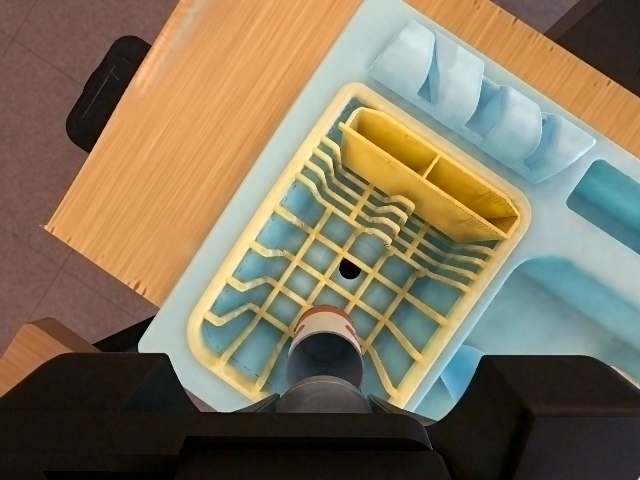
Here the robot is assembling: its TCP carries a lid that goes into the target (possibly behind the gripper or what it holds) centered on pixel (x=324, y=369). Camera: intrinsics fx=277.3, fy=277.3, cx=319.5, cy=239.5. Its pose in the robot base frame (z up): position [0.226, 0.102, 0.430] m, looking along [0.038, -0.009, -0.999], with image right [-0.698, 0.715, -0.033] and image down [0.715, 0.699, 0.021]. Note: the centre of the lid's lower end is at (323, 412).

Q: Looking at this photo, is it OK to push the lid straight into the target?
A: No. Tilt the lid's tail end 12° towards the camera, pivoting on its leading end. Shift the lid 8.8 mm towards the camera. Then push it straight in.
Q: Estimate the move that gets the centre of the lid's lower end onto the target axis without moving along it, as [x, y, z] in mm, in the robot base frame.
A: [-6.6, -5.8, 0.0]
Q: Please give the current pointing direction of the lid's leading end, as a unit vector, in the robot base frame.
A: [-0.14, -0.17, -0.98]
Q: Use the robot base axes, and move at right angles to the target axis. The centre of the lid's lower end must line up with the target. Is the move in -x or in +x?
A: -x
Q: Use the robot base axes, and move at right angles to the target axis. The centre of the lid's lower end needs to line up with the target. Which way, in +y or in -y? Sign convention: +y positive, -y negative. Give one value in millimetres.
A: -5.8
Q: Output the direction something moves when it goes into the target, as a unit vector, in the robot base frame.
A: [0.00, 0.00, -1.00]
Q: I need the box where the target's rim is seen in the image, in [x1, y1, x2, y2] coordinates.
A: [287, 332, 362, 407]
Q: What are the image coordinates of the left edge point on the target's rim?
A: (287, 368)
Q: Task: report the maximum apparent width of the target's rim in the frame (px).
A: 76 px
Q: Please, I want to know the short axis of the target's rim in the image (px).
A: 74 px
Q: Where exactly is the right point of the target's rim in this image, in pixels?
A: (363, 371)
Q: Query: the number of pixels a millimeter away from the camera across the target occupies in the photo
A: 1.8
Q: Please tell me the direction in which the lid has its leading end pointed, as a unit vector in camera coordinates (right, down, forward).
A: [0.00, -0.24, 0.97]
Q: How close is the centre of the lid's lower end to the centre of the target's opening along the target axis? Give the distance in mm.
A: 23.1 mm
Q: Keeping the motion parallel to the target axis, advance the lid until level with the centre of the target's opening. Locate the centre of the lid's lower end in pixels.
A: (324, 385)
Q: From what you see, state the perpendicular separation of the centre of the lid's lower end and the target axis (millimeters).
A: 8.8 mm
